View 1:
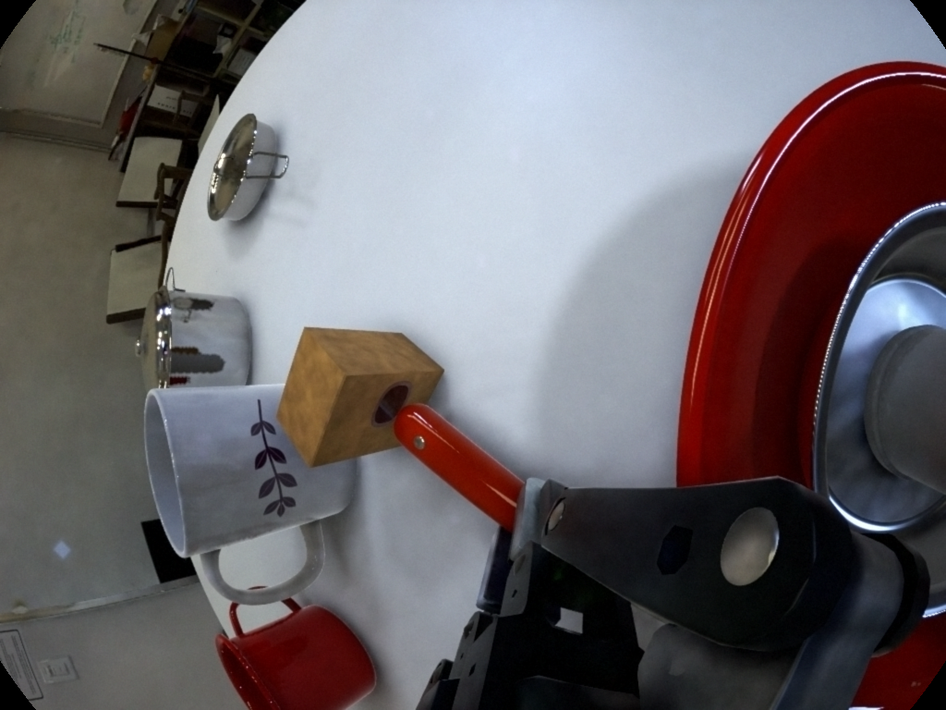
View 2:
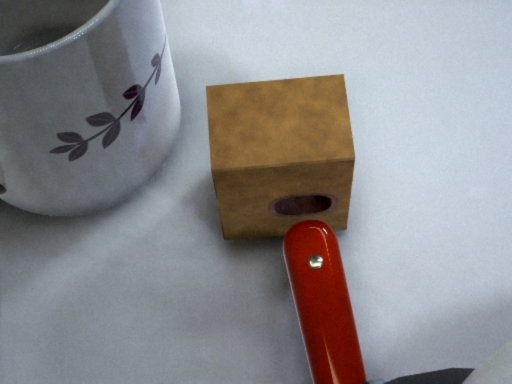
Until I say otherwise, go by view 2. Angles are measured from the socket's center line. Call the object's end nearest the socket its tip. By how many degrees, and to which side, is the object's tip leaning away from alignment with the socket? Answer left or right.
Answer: 6 degrees, left

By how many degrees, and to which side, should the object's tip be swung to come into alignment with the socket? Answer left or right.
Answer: 6 degrees, right
